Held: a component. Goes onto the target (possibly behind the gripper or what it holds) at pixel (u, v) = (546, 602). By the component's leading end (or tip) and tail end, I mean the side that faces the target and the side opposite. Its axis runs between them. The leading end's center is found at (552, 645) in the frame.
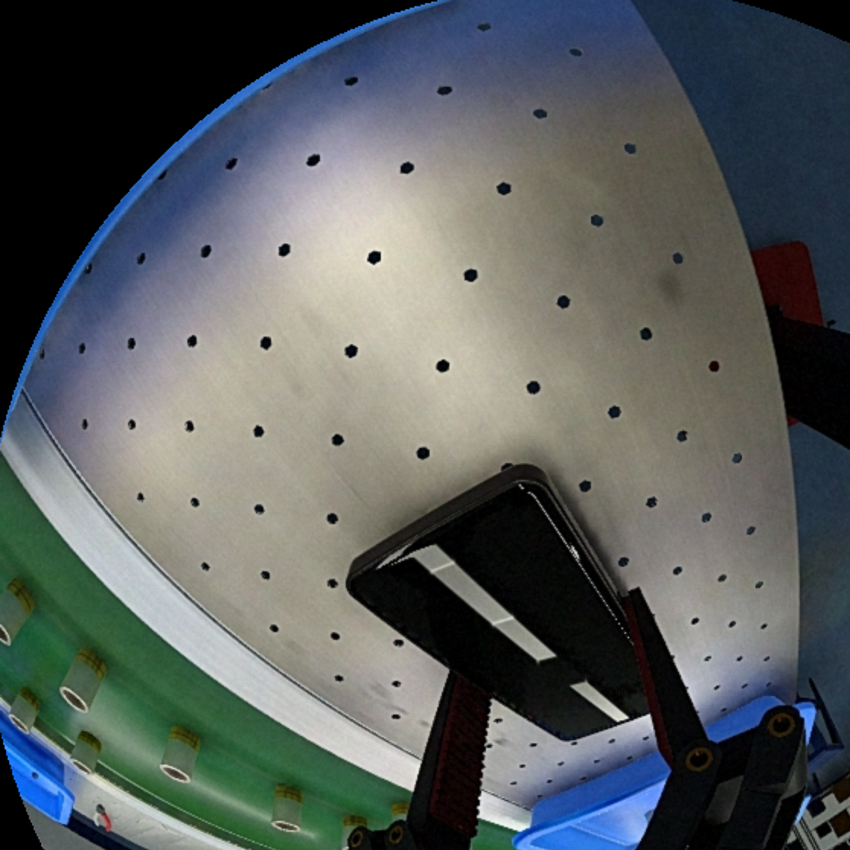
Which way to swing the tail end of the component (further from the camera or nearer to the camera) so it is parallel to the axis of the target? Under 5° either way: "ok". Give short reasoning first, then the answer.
If it were straight, the component would be seen about 49° from end-on
It's seen about 56° from end-on
Its tail end leans 56 - 49 = 7° further from the camera, so its leading end points nearer to the camera
Answer: Nearer

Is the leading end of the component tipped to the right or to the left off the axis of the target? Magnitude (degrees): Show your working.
Leading end at (552, 645)
10 mm back along its center line: (556, 665)
If it were straight, that would be at (558, 663)
The difference has a component of 2.4 px to the left
At about 2.49 px/mm, that's 2.4 / 2.49 = 1.0 mm
Its tail end leans asin(1.0 / 10) = 6° that way, so its leading end points to the right
Answer: Right, 6°

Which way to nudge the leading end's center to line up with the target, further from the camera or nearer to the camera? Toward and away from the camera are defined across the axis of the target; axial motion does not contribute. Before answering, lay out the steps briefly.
Leading end at (552, 645), target at (546, 602)
Gap along the axis ≈ 12.8 mm
Pushed straight on, it lands at (546, 624)
Its miss has a component of 21.0 px further from the camera
Scale that way ≈ 1.67 px/mm
Offset = 21.0 / 1.67 = 12.6 mm
Answer: Nearer

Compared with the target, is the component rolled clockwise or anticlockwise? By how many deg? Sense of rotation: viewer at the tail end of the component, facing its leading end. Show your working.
Across its leading end, its midline runs from (483, 673) to (630, 613)
Matched to the target, that would run from (482, 673) to (631, 614)
So it's rolled about 1° anticlockwise
Answer: Anticlockwise, 1°
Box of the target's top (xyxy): [49, 33, 799, 800]
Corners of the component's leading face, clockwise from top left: (343, 562), (533, 451), (674, 687), (563, 728)
